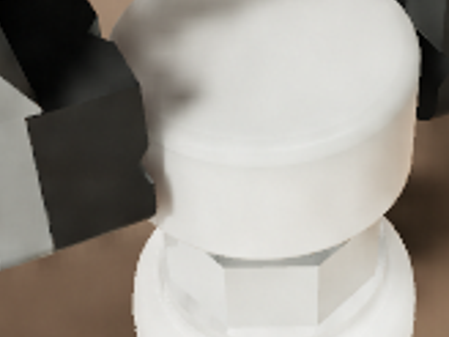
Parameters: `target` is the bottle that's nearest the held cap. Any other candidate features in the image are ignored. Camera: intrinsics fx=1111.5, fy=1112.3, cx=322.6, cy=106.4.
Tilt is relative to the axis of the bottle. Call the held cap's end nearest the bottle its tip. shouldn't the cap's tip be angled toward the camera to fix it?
no

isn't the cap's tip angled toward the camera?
yes
